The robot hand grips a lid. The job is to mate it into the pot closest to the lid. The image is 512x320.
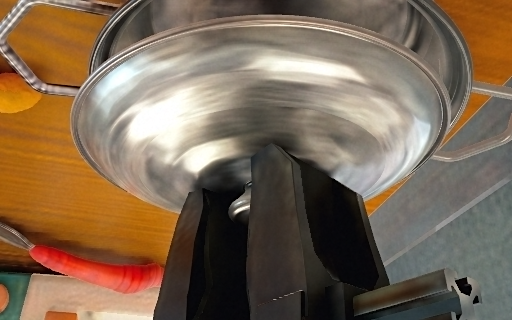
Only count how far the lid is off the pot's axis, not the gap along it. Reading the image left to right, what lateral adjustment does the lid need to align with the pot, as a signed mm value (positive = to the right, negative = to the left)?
+4 mm
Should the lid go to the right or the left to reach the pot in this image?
The right
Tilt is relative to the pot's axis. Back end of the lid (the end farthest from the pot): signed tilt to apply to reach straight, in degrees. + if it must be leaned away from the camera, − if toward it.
-3°
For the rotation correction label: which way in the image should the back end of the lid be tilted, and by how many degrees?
Left, 3°
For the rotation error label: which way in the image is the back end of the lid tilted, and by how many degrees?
Right, 3°
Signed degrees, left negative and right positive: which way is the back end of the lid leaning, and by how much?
+3°
